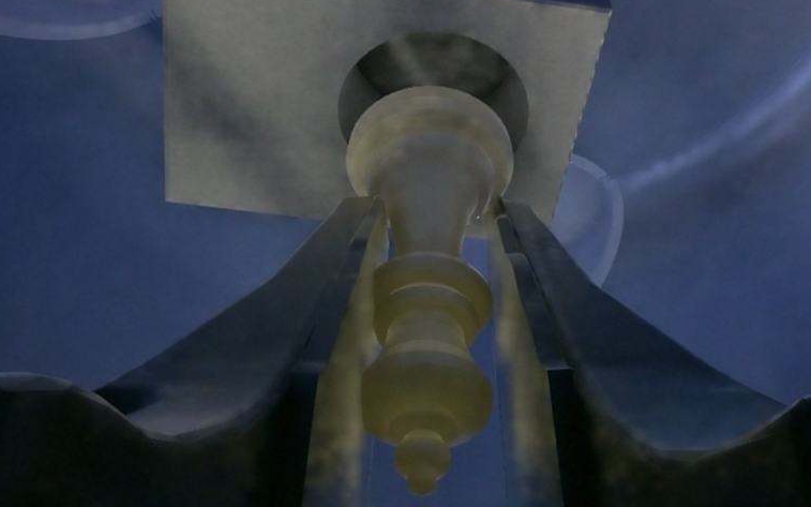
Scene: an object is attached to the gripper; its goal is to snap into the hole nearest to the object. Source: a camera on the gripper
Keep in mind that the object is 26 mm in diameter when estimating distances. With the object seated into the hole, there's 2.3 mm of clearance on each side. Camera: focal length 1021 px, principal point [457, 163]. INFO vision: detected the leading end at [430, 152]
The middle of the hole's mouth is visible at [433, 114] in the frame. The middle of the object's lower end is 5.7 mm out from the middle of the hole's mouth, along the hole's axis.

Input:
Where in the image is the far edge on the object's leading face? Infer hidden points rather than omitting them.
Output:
[428, 214]
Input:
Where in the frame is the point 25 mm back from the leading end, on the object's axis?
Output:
[427, 262]
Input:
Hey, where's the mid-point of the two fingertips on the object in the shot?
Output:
[426, 188]
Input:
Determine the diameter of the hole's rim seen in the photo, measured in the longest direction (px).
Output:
191
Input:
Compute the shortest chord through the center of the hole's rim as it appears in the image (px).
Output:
158
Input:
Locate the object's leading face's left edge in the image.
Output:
[348, 150]
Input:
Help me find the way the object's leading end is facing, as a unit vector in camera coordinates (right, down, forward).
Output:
[-0.01, -0.62, 0.79]
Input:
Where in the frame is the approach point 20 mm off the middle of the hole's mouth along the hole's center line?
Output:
[431, 193]
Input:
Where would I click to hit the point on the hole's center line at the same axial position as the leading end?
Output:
[432, 135]
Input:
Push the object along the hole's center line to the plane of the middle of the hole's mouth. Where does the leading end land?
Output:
[430, 131]
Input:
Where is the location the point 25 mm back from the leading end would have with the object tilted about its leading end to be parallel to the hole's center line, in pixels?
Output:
[427, 260]
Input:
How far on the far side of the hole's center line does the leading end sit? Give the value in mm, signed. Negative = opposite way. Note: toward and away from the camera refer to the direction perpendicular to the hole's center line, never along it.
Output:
3.3
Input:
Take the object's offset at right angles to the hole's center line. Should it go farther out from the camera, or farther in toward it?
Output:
Farther in toward the camera, 3.3 mm.
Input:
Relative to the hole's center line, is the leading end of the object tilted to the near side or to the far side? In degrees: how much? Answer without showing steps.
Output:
1 degree to the near side
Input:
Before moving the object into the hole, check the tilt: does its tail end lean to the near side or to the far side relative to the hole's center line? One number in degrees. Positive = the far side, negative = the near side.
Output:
1
